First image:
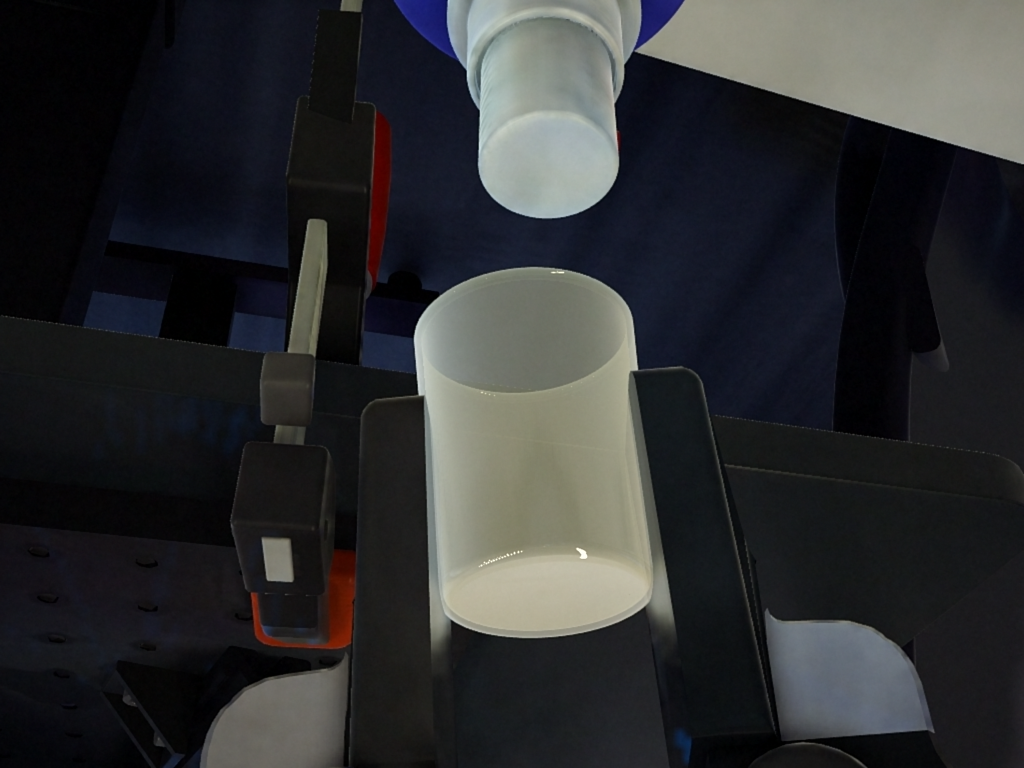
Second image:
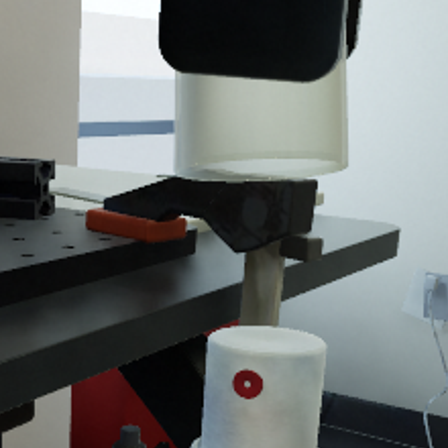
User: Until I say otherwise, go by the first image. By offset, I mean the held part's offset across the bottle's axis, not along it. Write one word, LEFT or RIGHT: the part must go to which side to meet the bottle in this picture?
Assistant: RIGHT

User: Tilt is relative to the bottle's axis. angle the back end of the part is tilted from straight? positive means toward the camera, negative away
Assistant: -5°

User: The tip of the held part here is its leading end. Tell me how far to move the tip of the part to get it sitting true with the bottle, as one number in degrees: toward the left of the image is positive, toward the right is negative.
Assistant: -3°

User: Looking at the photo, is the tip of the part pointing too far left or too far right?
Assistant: It's pointing too far left.

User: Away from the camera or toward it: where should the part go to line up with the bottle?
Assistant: Toward it
